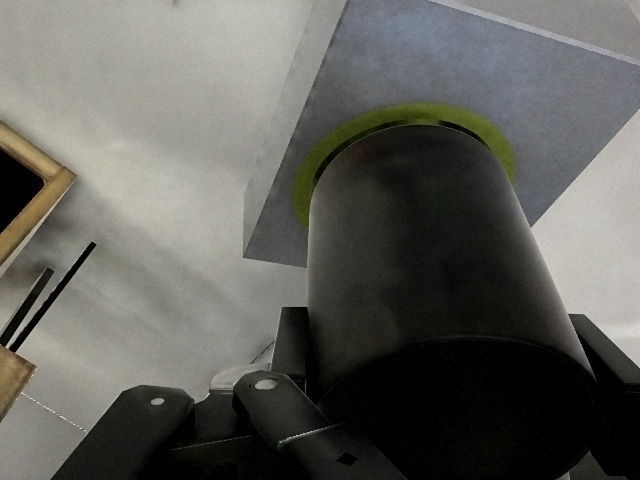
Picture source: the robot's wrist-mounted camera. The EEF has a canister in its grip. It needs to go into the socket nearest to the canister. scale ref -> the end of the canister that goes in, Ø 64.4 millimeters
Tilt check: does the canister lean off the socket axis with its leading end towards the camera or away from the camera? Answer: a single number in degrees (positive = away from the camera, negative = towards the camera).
+12
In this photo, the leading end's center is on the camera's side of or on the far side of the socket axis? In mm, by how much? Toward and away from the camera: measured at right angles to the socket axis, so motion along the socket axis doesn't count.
8.2 mm to the camera's side
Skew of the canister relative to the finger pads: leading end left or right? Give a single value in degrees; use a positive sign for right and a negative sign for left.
0
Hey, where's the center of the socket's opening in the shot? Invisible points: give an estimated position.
x=403, y=192
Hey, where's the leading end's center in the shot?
x=408, y=210
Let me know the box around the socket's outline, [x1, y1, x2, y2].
[309, 118, 497, 251]
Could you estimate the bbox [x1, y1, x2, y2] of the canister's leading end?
[311, 121, 508, 282]
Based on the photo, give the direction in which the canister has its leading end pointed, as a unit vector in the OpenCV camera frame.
[0.00, -0.63, 0.78]
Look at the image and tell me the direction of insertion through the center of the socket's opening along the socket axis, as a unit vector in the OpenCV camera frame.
[-0.06, -0.77, 0.63]
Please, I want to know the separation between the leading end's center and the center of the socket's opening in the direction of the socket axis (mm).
15.4
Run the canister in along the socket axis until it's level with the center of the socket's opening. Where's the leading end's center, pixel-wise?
x=401, y=176
